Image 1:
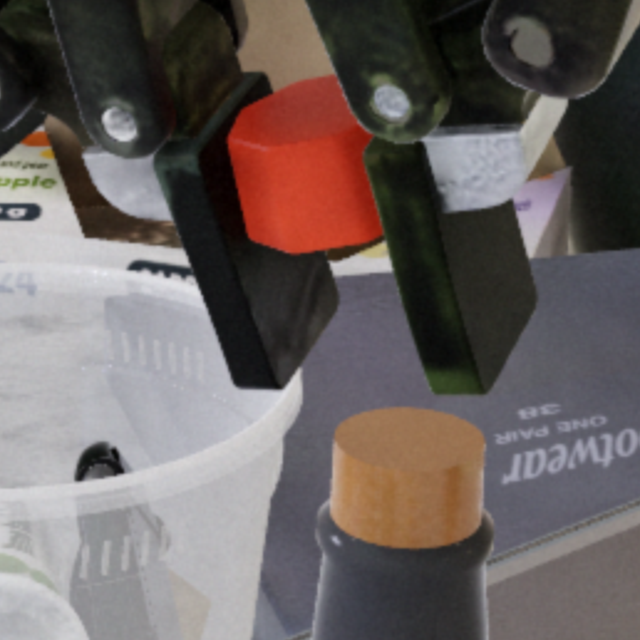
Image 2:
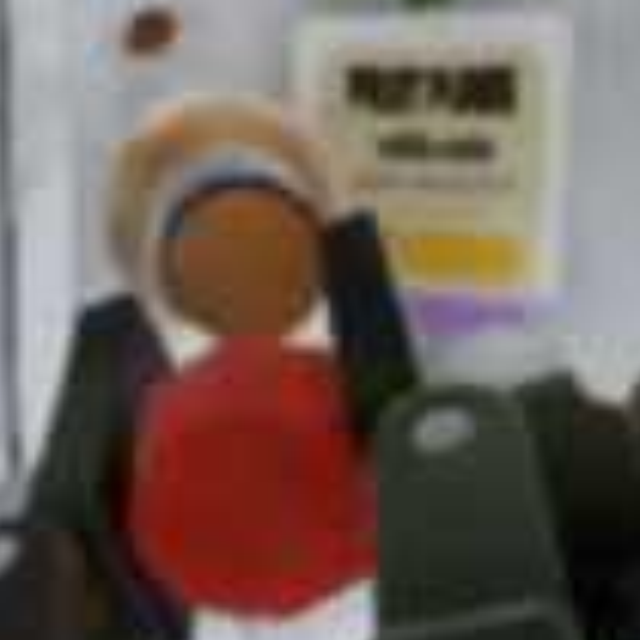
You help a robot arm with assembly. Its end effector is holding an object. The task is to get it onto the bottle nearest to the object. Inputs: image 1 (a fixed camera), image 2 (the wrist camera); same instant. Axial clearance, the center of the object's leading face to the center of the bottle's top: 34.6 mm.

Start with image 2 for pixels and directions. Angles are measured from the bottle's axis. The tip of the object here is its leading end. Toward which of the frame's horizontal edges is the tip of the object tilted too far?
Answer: Toward the top edge

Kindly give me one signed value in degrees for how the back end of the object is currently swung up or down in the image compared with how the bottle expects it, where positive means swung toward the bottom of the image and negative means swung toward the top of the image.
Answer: +14°

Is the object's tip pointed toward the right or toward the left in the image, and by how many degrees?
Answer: Toward the right, 7°

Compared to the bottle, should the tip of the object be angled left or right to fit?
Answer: Left.

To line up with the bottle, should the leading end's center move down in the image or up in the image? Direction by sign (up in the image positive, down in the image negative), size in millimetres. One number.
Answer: 11.6

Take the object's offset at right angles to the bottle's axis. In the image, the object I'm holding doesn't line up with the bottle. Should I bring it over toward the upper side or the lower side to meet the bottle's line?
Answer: upper

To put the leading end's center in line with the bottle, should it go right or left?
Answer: Right

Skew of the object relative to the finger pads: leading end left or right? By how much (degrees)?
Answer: 0°

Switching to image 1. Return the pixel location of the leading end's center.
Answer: (343, 209)

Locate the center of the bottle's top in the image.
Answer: (409, 438)

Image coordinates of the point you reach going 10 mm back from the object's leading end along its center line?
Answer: (324, 137)

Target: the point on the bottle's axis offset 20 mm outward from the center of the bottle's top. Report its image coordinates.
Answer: (416, 300)

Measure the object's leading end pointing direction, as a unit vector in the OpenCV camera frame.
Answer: [0.30, 0.85, 0.43]

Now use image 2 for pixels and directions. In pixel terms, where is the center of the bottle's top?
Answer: (251, 272)

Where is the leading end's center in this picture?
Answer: (262, 442)

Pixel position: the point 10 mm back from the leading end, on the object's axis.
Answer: (260, 500)

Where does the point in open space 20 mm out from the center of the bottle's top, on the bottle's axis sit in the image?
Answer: (269, 301)

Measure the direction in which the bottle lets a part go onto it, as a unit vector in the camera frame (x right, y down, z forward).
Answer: [-0.13, -0.22, 0.97]

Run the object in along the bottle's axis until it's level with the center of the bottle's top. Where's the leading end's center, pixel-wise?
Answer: (233, 359)

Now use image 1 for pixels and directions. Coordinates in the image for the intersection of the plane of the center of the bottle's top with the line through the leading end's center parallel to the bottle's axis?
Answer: (333, 455)

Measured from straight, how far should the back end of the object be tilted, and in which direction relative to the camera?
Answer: 4°, away from the camera

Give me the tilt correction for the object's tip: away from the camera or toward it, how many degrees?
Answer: Toward the camera, 4°
